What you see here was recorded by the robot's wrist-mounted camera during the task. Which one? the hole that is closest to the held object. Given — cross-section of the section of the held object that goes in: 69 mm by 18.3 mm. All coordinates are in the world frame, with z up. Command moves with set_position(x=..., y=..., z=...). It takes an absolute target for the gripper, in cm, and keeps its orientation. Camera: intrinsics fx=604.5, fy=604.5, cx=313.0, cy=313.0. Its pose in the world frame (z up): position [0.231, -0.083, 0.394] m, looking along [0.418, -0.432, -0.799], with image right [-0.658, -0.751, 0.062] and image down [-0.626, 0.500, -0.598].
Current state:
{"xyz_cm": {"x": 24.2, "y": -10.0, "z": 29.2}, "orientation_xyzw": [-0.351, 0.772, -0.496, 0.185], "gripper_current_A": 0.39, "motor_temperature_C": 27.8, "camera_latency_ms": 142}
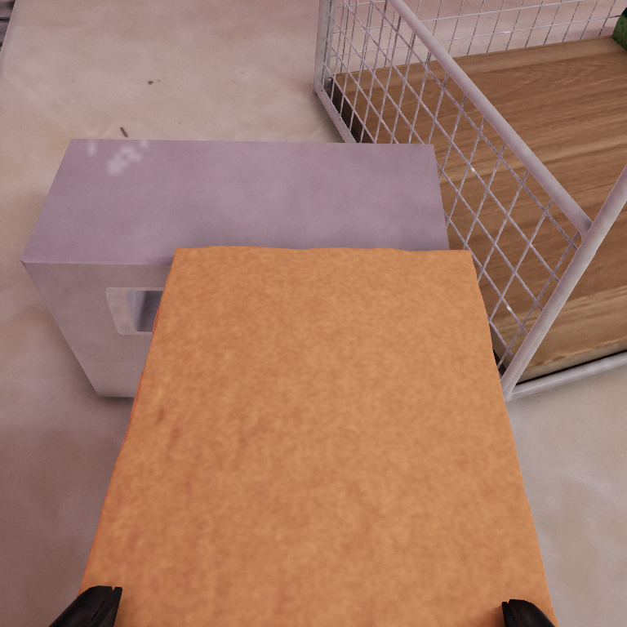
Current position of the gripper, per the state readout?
{"x": 24.2, "y": -10.0, "z": 29.2}

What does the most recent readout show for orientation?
[-0.351, 0.772, -0.496, 0.185]
